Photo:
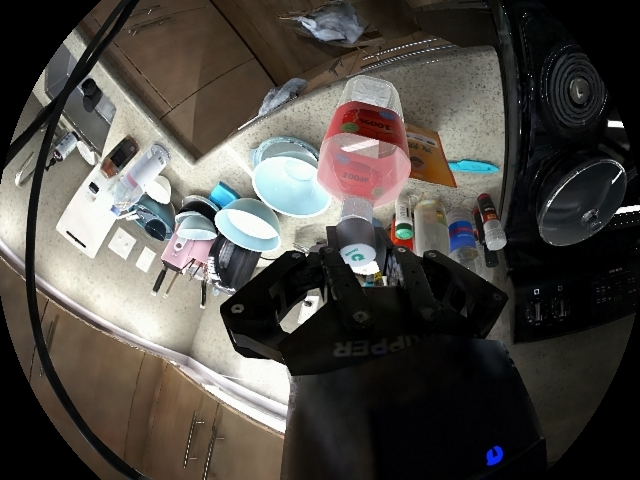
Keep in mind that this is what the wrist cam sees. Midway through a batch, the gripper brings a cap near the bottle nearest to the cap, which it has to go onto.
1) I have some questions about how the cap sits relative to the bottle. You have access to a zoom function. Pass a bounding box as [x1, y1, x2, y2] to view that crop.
[310, 180, 410, 280]
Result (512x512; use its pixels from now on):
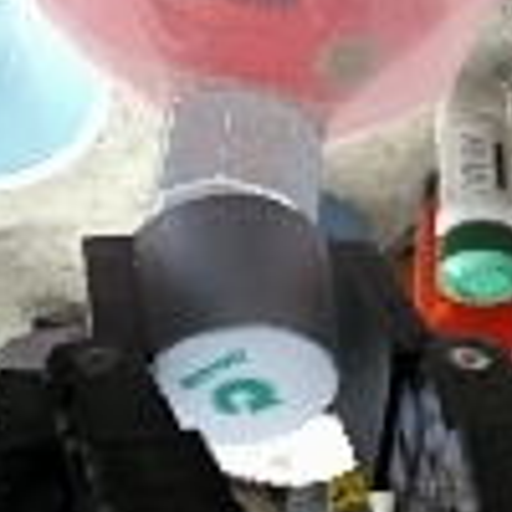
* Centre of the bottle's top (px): [227, 232]
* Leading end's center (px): [222, 270]
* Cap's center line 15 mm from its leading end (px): [232, 346]
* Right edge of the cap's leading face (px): [326, 270]
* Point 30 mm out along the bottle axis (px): [201, 399]
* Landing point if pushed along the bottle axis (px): [227, 232]
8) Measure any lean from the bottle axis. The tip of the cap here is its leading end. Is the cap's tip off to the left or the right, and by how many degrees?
The left, 12°
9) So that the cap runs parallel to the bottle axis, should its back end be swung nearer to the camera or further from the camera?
Further
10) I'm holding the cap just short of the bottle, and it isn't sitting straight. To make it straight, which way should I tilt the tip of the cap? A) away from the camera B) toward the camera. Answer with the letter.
B
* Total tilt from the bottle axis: 15 degrees
